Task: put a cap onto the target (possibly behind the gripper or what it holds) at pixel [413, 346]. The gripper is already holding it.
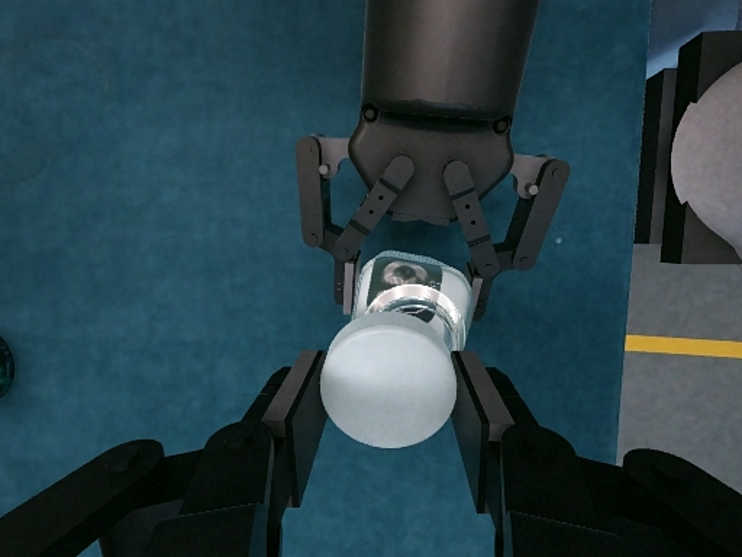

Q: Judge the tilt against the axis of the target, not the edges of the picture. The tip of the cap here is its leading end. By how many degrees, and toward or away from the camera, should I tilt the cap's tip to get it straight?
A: 9 degrees, away from the camera.
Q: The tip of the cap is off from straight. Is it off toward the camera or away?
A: toward
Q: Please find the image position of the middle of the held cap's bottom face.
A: (388, 370)
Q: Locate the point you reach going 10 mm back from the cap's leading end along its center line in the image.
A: (387, 388)
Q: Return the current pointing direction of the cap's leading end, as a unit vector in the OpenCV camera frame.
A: [0.06, -0.25, 0.97]
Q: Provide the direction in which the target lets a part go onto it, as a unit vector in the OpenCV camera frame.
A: [0.07, -0.10, 0.99]
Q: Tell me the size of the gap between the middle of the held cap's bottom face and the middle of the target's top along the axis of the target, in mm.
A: 26.0 mm
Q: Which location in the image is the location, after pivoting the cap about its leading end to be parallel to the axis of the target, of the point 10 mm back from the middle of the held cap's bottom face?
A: (387, 383)
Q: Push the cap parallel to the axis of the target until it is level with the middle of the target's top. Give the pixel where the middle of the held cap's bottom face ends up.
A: (389, 345)
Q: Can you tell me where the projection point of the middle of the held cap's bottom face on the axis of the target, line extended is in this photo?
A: (418, 370)
